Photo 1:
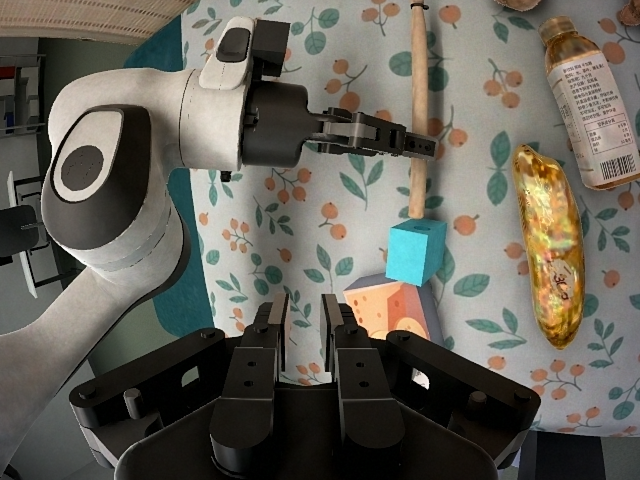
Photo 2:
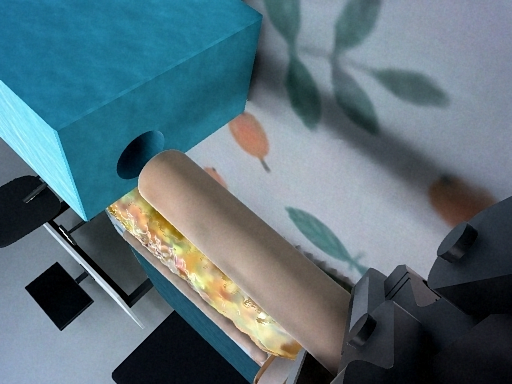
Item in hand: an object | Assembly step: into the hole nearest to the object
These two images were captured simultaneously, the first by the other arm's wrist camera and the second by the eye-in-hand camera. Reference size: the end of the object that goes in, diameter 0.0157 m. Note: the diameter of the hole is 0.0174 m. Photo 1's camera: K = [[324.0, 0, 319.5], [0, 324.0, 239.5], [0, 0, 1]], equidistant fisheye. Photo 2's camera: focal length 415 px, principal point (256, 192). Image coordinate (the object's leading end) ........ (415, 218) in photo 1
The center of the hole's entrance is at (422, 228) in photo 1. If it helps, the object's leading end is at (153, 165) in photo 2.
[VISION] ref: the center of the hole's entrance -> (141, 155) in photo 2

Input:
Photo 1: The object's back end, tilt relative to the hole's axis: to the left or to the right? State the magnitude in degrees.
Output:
1.3 degrees left
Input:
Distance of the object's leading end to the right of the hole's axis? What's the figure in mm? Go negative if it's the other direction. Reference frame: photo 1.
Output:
-7
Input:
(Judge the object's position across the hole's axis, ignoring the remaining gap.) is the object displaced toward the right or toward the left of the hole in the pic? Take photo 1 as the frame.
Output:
toward the left
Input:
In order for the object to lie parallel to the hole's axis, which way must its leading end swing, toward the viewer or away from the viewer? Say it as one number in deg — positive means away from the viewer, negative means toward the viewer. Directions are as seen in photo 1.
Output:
-0.4
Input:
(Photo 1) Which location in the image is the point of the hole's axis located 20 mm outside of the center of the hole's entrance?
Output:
(424, 208)
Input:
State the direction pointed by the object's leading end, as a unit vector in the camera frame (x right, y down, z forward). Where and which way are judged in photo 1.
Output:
[0.00, 0.96, 0.29]
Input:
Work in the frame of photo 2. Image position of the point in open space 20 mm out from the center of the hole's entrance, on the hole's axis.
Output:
(190, 198)
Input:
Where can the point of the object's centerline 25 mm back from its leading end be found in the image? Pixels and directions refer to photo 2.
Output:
(220, 225)
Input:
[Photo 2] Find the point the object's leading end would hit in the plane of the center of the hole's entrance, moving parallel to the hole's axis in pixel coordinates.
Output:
(131, 146)
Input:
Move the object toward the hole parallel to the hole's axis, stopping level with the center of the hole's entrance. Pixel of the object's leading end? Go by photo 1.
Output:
(415, 227)
